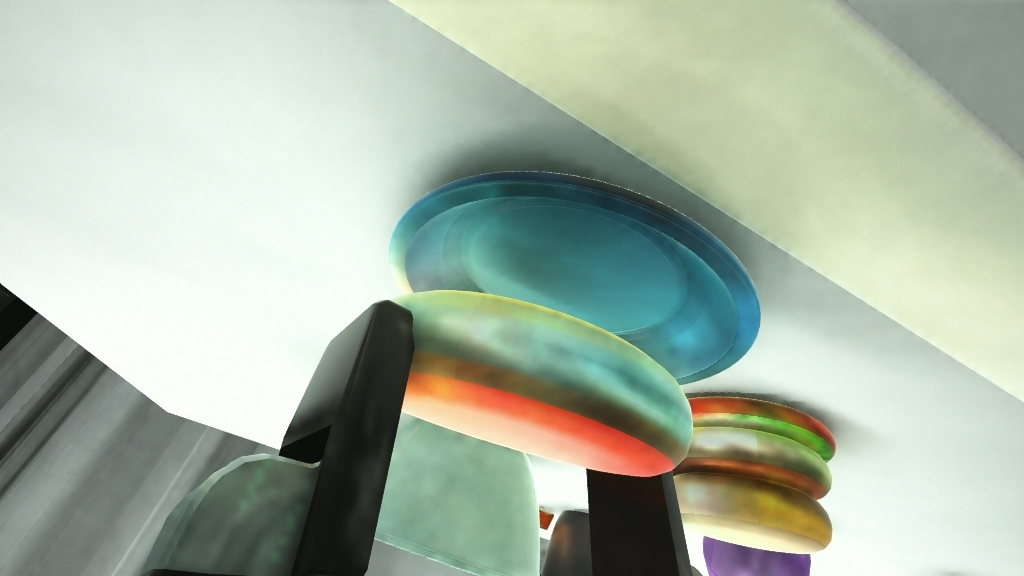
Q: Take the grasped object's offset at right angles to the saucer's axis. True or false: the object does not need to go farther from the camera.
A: False
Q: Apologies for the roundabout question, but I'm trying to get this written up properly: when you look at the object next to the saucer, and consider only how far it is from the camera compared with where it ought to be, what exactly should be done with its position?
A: Move it farther from the camera
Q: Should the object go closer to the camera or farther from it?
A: Farther
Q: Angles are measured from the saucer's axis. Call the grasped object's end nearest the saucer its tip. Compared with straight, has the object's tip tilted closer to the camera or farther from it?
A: Closer to the camera.
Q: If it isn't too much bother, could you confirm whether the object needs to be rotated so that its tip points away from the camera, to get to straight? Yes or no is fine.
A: Yes
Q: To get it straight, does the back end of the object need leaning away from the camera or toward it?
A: Toward the camera
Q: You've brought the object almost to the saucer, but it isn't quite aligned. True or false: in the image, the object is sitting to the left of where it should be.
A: True
